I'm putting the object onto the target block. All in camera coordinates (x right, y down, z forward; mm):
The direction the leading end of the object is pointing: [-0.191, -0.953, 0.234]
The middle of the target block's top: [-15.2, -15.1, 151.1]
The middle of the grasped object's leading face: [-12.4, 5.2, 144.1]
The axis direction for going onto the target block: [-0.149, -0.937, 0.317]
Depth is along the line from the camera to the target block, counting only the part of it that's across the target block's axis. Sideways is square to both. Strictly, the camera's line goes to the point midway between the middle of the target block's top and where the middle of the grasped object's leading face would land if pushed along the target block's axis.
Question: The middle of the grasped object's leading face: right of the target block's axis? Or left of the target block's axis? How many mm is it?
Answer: left, 0.4 mm
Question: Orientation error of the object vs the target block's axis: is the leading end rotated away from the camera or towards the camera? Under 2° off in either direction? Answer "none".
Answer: towards
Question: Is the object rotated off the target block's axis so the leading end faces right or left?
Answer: left
